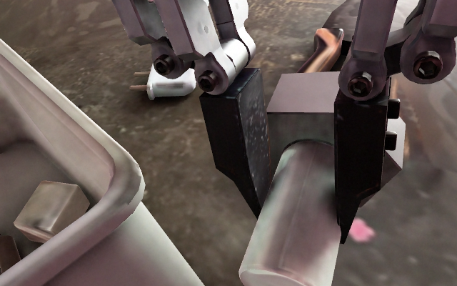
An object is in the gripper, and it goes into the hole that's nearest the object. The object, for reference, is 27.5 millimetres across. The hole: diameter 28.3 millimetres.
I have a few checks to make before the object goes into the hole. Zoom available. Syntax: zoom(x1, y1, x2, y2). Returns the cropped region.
zoom(180, 26, 440, 286)
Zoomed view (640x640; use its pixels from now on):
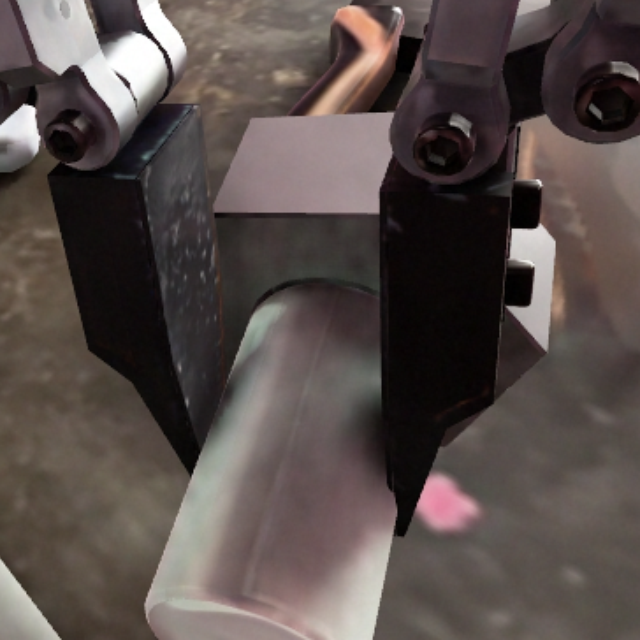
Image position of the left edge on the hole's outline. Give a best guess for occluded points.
(249, 317)
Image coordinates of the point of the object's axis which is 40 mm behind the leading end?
(271, 568)
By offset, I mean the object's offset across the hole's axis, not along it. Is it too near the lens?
Yes
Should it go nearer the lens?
No
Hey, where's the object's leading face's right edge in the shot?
(425, 366)
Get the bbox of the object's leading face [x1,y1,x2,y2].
[251, 279, 427, 396]
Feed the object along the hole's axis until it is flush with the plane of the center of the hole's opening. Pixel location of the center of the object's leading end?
(338, 334)
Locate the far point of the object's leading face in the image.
(322, 391)
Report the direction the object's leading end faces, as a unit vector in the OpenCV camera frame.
[0.36, -0.71, 0.61]
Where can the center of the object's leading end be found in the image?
(336, 341)
